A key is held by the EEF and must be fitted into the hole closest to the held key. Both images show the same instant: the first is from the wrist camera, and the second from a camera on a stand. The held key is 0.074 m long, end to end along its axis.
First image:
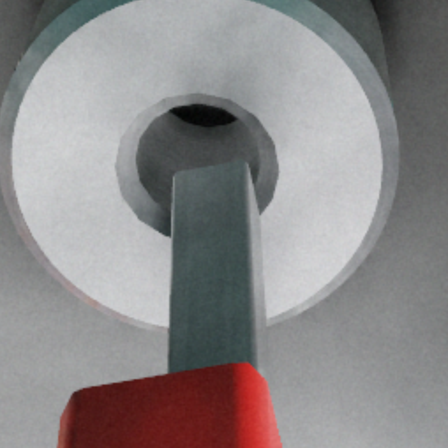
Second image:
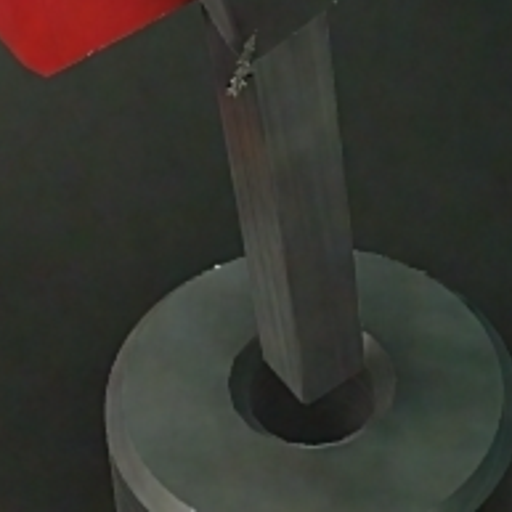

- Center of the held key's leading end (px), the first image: (216, 195)
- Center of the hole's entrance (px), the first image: (197, 169)
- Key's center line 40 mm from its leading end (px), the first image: (221, 442)
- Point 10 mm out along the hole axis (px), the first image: (192, 209)
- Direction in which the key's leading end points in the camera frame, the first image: [-0.05, -0.51, 0.86]
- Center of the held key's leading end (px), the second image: (315, 364)
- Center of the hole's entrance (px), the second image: (312, 380)
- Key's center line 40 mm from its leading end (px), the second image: (274, 83)
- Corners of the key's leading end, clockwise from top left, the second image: (261, 359), (324, 320), (369, 368), (306, 410)
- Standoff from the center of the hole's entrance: 5.2 mm
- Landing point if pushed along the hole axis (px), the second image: (315, 398)
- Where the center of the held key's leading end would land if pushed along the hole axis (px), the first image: (218, 174)
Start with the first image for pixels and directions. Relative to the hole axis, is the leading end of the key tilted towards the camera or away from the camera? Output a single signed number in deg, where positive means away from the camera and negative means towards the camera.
-6
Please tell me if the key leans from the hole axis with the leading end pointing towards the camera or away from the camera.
Towards
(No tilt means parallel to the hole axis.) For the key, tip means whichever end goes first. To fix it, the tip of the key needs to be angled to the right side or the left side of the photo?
It needs to be angled to the right side.
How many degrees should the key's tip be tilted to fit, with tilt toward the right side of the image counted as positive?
3°
